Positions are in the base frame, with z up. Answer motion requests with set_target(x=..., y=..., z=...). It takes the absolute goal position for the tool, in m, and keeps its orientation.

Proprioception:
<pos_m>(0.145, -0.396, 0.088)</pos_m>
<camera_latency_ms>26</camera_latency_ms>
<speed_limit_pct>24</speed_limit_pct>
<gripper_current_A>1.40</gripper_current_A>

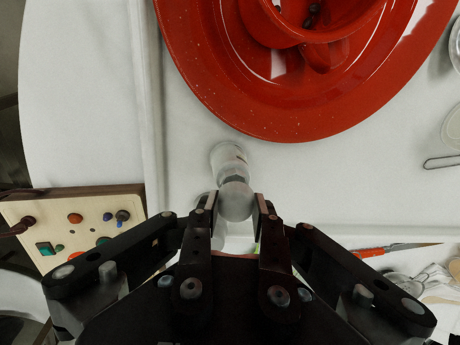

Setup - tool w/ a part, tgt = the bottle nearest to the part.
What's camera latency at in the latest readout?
26 ms
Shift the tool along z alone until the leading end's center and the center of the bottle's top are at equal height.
set_target(x=0.145, y=-0.396, z=0.073)
